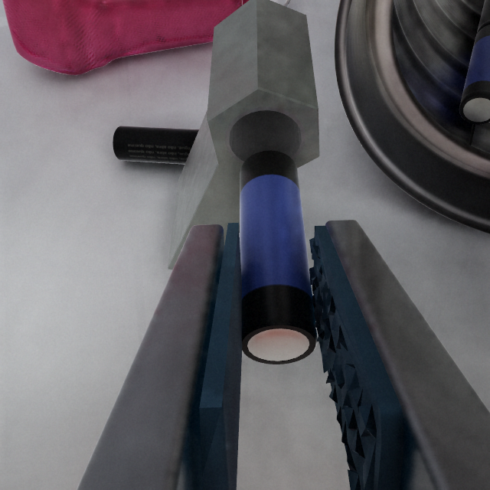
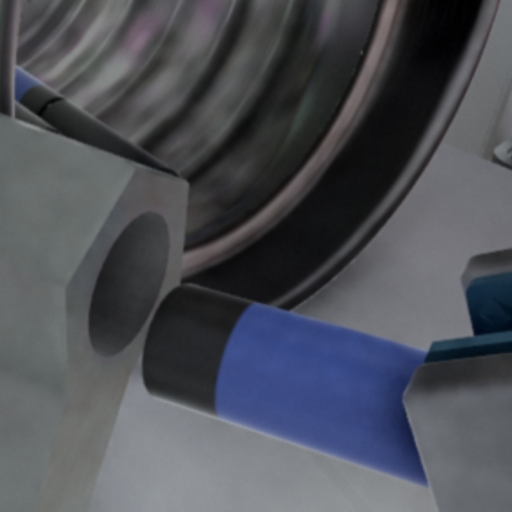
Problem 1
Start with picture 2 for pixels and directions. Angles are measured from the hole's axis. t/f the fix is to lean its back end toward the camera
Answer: false

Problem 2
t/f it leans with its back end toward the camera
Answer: true

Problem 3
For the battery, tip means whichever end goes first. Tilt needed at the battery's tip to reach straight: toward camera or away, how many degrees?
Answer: Toward, 2.8°

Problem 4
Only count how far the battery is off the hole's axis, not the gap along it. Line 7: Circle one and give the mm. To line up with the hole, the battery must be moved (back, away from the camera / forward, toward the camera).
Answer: Forward, toward the camera, 4.0 mm

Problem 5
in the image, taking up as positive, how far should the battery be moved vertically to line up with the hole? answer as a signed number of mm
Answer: +4.3 mm

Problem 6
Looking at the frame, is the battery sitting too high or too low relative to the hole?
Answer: Too low

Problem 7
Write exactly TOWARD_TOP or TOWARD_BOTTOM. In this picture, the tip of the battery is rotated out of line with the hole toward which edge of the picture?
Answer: TOWARD_BOTTOM
